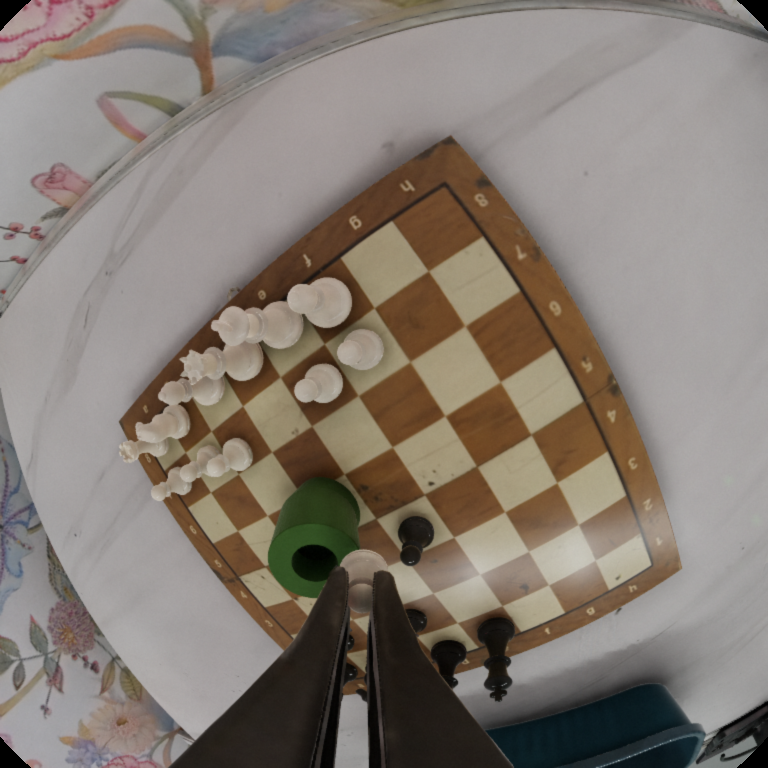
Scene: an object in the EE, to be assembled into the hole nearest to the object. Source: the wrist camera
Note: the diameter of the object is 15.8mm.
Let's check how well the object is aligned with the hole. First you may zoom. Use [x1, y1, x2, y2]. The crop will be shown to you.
[260, 440, 470, 650]
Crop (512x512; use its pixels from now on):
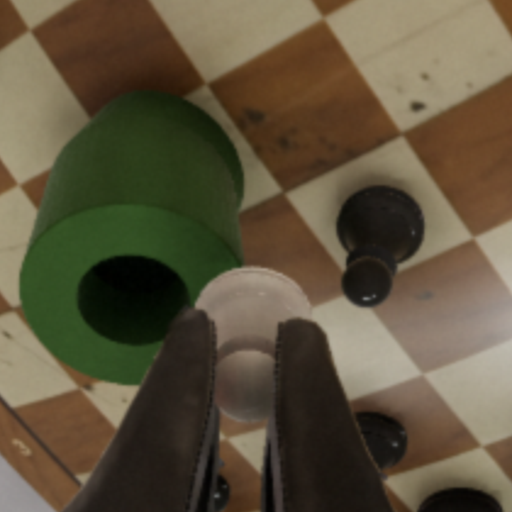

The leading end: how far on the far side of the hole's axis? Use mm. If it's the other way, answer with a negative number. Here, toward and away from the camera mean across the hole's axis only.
-5.0

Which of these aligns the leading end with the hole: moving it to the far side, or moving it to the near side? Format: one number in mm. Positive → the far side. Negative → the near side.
5.0

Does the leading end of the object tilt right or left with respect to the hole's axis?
right

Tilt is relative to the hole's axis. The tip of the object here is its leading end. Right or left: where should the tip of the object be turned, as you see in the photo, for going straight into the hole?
left

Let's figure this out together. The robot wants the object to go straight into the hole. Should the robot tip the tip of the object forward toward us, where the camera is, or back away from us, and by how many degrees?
Forward toward us, 13 degrees.

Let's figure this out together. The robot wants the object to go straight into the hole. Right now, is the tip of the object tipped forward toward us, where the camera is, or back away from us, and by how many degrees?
Back away from us, 13 degrees.

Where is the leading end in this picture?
(252, 319)

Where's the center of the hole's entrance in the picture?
(133, 301)

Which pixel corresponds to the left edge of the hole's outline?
(76, 300)

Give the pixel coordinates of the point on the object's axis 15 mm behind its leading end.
(250, 368)

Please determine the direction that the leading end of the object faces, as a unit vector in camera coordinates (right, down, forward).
[-0.03, 0.11, 0.99]

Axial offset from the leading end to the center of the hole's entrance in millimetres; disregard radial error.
12.0 mm

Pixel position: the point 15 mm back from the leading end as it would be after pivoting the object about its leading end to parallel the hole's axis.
(263, 390)

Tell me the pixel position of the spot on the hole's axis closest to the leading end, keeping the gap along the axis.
(130, 350)

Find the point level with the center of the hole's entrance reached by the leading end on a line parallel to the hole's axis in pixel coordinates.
(246, 272)

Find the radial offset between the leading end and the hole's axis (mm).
17.2
